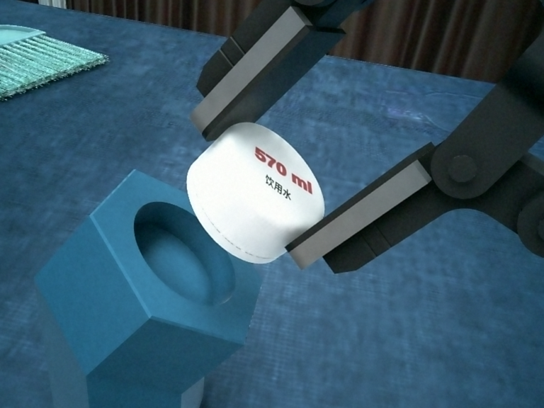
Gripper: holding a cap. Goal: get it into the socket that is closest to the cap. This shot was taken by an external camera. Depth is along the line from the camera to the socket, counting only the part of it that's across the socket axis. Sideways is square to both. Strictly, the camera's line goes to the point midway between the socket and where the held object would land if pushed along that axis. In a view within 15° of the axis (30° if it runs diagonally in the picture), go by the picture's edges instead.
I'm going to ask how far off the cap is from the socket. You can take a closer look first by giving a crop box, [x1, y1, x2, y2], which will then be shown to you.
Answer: [120, 120, 370, 370]
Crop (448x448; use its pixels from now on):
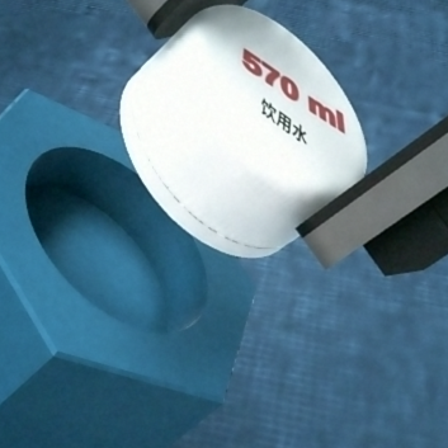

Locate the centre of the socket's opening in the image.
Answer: (121, 236)

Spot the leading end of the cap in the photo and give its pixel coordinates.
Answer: (209, 160)

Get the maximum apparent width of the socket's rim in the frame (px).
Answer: 228 px

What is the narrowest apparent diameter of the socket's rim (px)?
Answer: 127 px

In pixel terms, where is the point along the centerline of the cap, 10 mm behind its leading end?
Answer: (254, 122)

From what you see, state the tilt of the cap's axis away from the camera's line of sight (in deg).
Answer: 55°

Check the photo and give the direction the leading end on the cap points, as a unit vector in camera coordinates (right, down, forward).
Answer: [-0.66, 0.53, 0.52]

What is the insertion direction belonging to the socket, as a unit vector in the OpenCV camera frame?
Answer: [-0.67, 0.61, 0.41]

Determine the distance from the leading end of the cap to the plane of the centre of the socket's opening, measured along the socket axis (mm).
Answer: 20.9 mm

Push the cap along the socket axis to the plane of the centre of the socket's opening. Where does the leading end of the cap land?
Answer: (120, 244)

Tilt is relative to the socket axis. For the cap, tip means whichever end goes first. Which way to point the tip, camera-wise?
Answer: Toward the camera.

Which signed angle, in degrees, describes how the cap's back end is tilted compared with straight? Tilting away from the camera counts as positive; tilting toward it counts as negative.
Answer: -7°

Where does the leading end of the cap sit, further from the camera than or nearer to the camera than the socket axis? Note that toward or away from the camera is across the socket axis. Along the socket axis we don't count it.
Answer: nearer

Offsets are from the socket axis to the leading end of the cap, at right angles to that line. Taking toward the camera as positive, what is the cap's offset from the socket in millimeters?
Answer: 1.7 mm

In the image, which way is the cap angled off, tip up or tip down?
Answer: Tip up

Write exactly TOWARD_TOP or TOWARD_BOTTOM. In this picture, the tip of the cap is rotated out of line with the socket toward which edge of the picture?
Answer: TOWARD_TOP

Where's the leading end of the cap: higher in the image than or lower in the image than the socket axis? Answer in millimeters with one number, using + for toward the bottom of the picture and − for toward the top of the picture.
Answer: 0.8

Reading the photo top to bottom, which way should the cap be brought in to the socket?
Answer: Toward the top

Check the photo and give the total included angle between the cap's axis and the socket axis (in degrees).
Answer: 8°
